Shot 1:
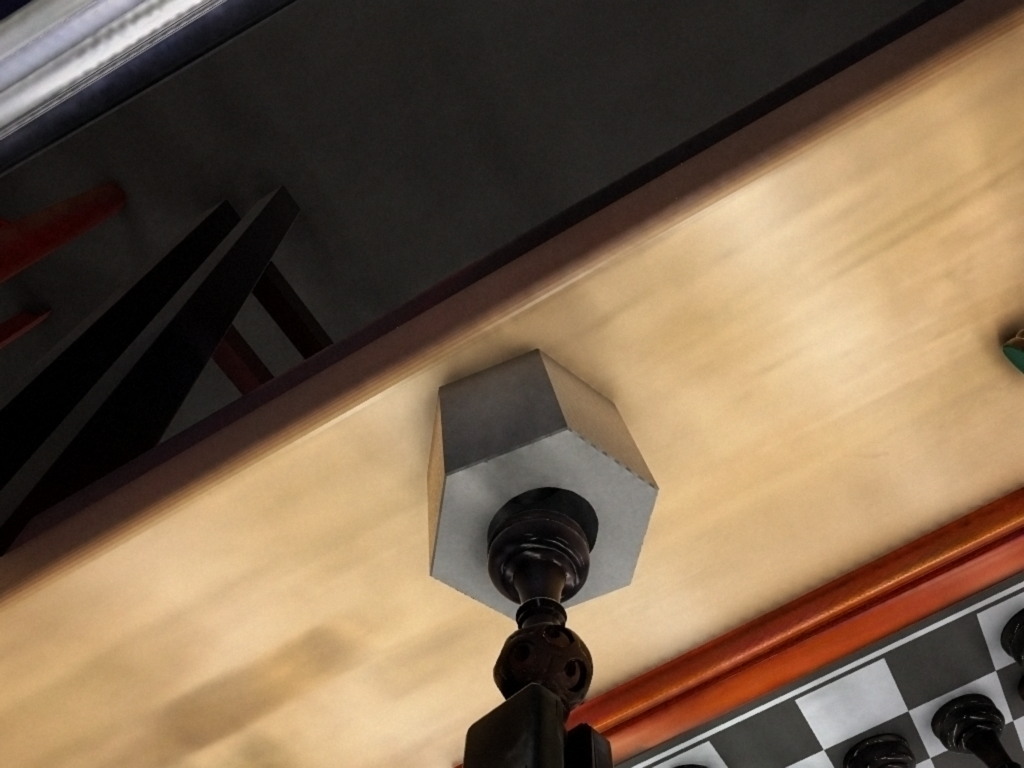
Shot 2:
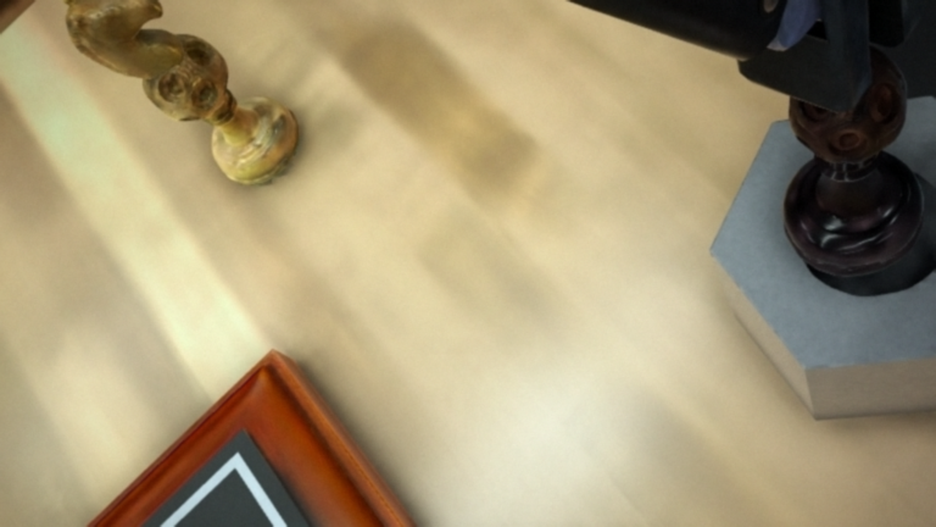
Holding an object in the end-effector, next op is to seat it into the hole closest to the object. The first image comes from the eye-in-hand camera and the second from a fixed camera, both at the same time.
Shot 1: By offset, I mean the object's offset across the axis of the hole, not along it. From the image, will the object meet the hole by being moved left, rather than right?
No
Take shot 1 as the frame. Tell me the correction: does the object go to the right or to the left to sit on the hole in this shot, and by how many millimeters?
To the right, 2.5 millimeters
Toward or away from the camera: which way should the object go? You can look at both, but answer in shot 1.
Toward the camera
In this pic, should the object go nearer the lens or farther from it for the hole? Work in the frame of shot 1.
Nearer
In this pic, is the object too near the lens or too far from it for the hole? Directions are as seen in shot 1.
Too far
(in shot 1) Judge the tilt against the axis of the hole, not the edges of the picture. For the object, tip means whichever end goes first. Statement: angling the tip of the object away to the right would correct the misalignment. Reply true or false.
false
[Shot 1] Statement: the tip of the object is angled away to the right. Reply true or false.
true
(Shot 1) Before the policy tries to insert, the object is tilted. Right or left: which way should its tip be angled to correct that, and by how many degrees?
Left, 7.2 degrees
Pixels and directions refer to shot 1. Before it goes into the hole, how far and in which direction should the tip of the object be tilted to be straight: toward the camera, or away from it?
2.3° toward the camera
